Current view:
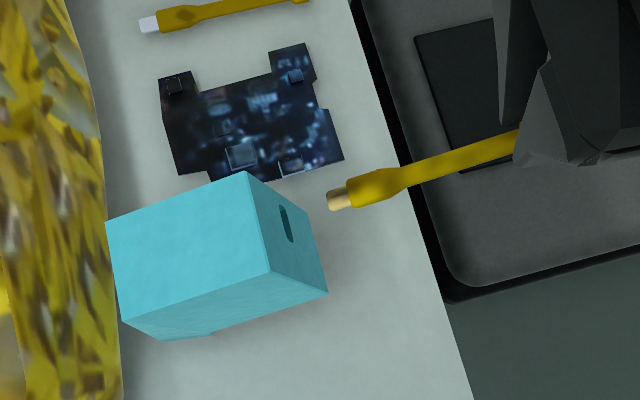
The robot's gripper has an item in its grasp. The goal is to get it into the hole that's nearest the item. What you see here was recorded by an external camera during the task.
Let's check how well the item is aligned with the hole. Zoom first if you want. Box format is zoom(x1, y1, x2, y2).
zoom(210, 80, 410, 280)
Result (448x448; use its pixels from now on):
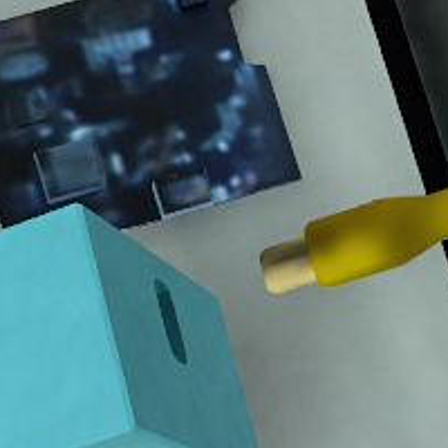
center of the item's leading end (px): [264, 273]
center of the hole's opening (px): [170, 320]
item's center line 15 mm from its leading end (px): [369, 239]
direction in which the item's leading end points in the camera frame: [-0.93, 0.30, 0.22]
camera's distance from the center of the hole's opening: 21.6 cm
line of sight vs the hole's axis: 75°
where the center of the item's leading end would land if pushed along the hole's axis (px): [180, 302]
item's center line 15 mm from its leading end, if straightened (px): [368, 237]
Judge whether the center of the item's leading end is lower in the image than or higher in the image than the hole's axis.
higher
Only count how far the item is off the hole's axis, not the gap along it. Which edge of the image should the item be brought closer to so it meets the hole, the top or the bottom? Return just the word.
bottom
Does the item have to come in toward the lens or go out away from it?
in
